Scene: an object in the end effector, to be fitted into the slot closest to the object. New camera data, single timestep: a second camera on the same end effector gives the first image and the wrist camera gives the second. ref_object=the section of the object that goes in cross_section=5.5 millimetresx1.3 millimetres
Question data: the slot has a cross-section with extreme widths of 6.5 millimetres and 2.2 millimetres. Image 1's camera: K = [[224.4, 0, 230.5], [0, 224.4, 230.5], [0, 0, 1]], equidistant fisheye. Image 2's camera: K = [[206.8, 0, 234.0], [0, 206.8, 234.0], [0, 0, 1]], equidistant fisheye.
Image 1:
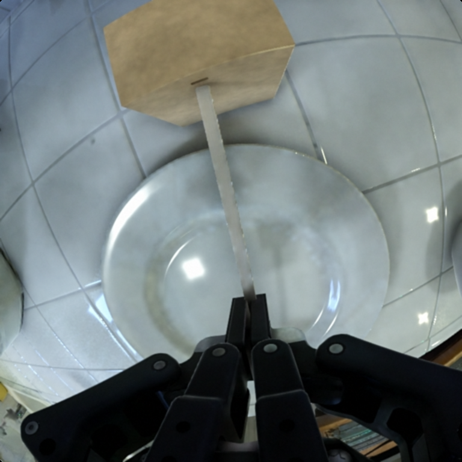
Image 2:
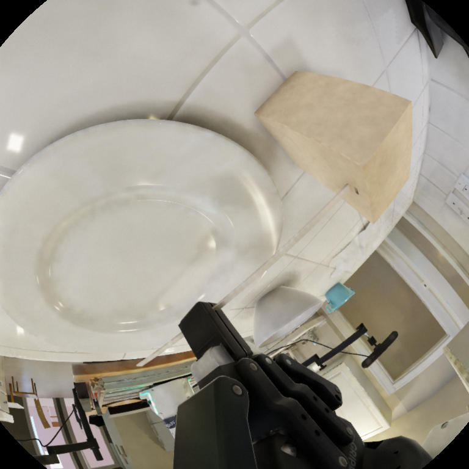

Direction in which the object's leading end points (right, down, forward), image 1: [-0.21, -0.92, -0.32]
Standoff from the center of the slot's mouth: 0.8 mm
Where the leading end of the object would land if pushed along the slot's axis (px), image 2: [349, 185]
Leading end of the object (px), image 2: [348, 186]
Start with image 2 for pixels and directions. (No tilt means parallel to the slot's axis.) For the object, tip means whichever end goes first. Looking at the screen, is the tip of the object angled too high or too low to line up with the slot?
Too low
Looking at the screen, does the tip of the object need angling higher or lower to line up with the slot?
Higher
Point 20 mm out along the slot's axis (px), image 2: [329, 222]
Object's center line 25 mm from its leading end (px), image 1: [216, 149]
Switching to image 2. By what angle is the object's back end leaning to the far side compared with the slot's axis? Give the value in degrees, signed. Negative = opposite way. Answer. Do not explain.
-5
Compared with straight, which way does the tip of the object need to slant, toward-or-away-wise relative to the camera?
Toward the camera
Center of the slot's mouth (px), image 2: [356, 190]
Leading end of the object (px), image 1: [202, 86]
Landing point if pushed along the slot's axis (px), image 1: [201, 84]
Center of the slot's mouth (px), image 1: [199, 81]
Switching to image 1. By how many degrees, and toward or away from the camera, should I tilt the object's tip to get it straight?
2 degrees, away from the camera.
